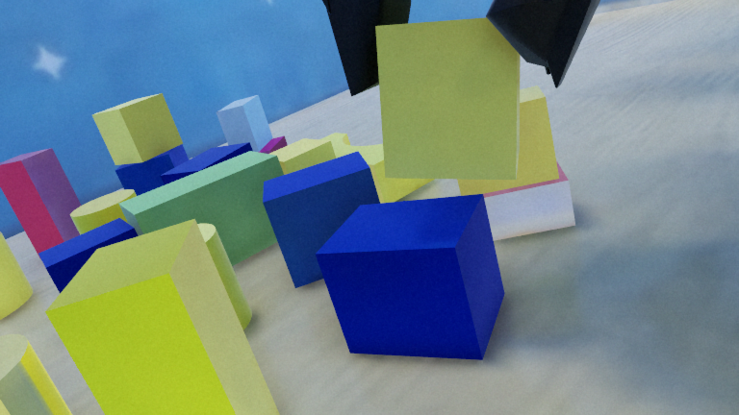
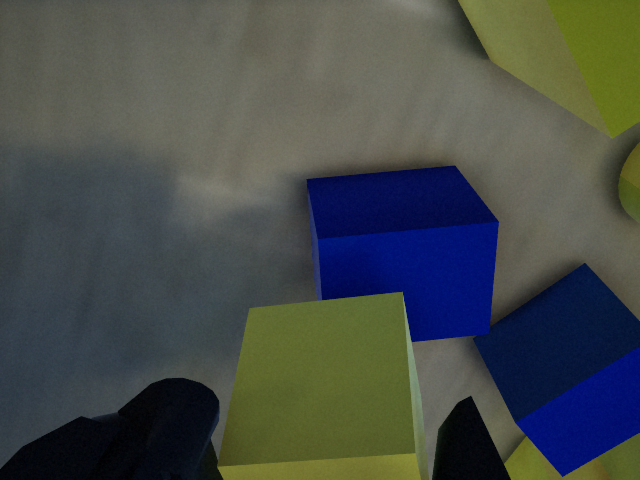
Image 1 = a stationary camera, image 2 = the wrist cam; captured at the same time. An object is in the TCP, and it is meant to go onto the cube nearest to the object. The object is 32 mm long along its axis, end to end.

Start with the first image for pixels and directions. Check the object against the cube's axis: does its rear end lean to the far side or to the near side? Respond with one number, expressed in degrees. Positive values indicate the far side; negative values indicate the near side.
4
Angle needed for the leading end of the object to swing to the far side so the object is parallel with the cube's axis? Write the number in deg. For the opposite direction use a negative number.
4
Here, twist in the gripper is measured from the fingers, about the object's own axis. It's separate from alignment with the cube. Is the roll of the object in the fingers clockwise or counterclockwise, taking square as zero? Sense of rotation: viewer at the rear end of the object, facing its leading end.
counterclockwise
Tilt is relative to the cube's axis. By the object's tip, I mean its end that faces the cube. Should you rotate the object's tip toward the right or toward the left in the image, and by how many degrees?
Toward the right, 12°
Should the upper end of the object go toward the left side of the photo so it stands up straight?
Yes
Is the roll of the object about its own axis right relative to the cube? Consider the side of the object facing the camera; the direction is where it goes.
yes
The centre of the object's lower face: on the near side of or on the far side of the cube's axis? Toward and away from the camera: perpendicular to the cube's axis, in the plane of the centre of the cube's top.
near side
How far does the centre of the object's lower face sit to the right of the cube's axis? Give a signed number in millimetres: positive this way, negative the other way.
16.5
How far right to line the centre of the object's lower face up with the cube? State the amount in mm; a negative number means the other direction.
-16.5
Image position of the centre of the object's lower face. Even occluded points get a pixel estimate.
x=456, y=163
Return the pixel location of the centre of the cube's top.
x=400, y=223
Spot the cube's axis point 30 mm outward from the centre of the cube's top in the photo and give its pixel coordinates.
x=367, y=106
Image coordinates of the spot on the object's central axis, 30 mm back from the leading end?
x=455, y=28
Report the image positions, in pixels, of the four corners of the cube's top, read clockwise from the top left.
x=359, y=205, x=483, y=193, x=455, y=247, x=314, y=254
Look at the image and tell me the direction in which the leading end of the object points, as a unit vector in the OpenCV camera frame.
[0.06, 0.95, 0.30]
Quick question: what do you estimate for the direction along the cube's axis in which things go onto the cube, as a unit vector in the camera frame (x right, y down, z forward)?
[0.27, 0.89, 0.36]
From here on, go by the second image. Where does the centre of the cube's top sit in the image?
x=408, y=289
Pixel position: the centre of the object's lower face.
x=339, y=354
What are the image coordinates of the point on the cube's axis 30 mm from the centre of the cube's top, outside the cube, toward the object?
x=449, y=390
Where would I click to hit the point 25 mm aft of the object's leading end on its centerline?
x=333, y=475
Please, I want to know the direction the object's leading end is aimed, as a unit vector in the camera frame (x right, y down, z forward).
[0.06, -0.61, 0.79]
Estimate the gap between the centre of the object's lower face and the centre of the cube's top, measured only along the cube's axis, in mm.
12.0 mm
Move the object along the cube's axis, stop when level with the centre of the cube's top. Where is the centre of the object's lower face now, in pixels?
x=332, y=317
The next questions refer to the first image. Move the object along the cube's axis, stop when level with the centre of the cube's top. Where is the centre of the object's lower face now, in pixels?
x=467, y=209
